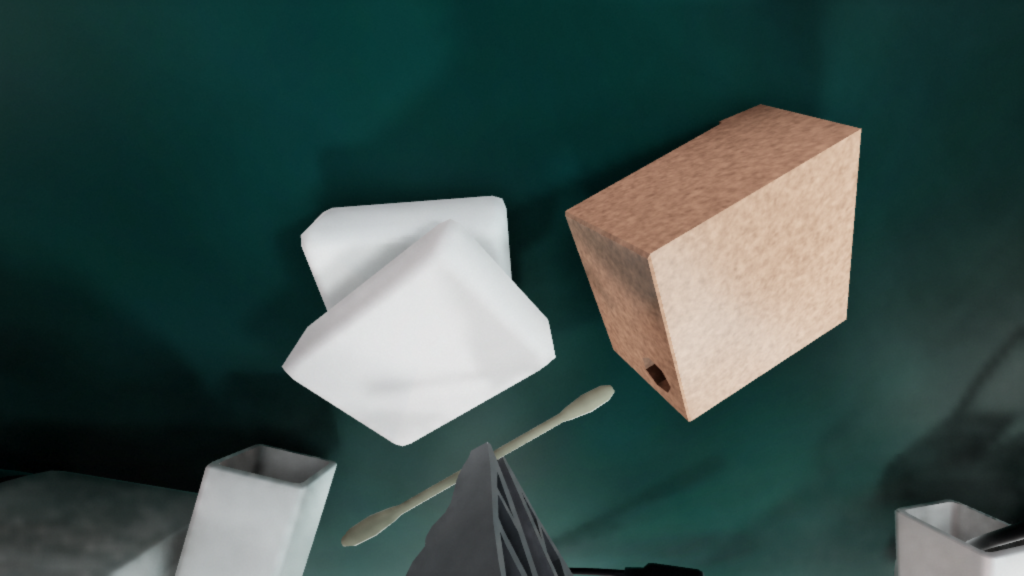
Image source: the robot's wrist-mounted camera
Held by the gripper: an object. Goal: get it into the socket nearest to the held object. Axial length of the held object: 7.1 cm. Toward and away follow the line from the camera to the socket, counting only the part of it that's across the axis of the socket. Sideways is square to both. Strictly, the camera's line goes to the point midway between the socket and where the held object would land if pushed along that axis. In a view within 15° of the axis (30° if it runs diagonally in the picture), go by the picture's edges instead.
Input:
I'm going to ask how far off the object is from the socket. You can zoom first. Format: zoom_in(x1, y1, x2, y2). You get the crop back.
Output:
zoom_in(470, 280, 700, 510)
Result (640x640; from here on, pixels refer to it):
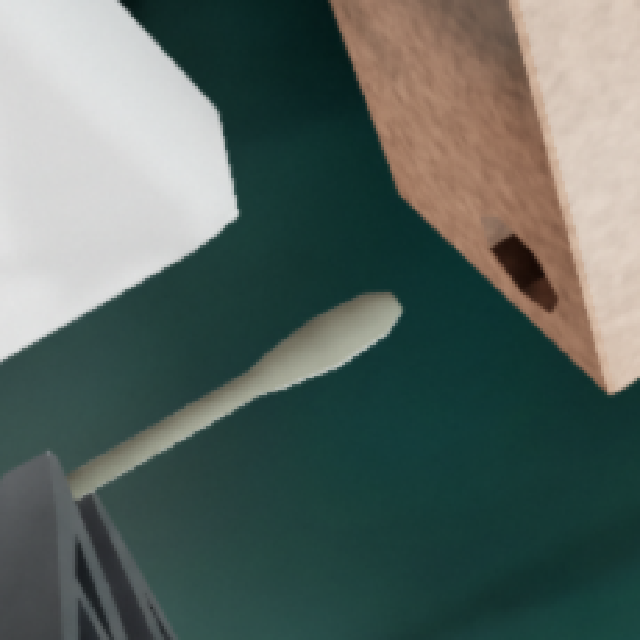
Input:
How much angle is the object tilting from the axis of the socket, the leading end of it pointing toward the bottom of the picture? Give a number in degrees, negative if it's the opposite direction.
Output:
2
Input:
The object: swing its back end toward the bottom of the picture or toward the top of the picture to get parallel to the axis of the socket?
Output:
down
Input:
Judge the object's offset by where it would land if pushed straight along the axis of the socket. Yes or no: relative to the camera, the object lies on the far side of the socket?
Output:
No
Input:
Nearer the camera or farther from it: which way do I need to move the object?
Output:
Farther from it.
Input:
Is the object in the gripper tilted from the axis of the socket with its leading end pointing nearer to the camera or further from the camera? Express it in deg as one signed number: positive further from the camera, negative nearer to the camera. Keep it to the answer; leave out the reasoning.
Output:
-1
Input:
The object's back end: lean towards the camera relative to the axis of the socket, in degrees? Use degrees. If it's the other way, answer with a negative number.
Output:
-1
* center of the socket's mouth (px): [518, 262]
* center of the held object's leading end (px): [396, 301]
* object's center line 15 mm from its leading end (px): [245, 387]
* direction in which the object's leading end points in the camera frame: [0.88, -0.47, 0.08]
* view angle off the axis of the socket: 73°
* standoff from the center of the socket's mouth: 11.7 mm
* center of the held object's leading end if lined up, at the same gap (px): [409, 331]
